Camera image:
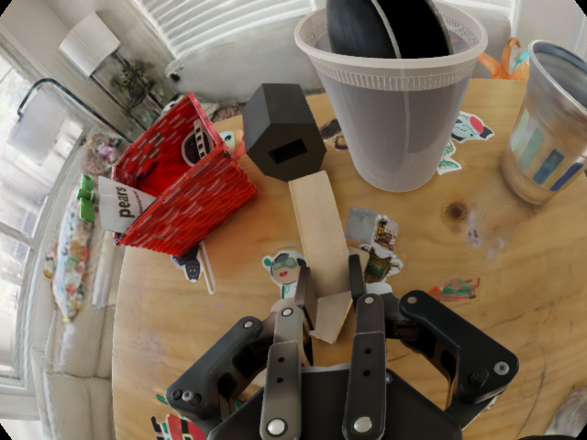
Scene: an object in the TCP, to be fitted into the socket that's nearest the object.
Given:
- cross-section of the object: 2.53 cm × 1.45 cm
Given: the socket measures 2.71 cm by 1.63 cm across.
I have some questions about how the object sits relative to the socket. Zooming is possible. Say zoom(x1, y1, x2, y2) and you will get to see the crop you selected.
zoom(200, 30, 460, 290)
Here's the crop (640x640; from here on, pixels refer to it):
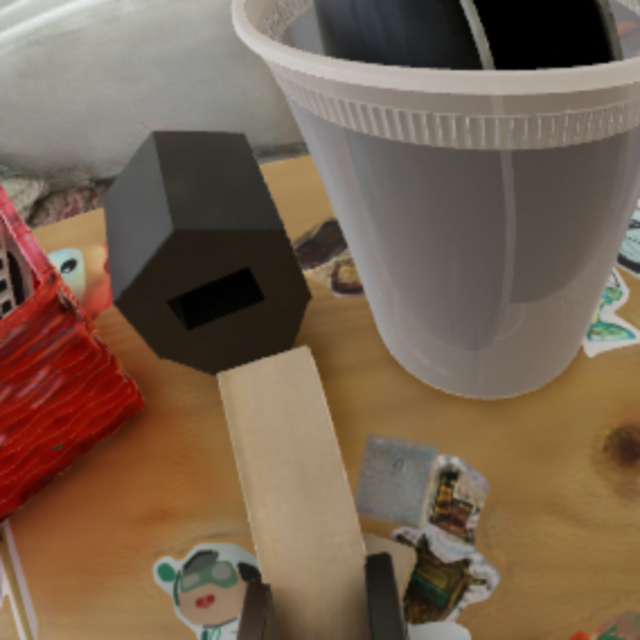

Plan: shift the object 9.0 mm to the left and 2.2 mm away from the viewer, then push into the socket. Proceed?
Not yet. Tilt the object's tail end 12 degrees toward the viewer, pivoting on its leading end. Then make that move, and guide it straight in.

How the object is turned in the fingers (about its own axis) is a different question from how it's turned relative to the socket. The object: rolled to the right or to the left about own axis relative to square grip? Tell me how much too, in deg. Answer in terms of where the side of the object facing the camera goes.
Left, 1 degree
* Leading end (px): [267, 368]
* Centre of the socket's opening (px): [216, 300]
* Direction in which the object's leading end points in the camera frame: [-0.20, -0.94, 0.28]
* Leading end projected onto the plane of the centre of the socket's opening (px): [243, 287]
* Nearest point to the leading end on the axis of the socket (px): [236, 381]
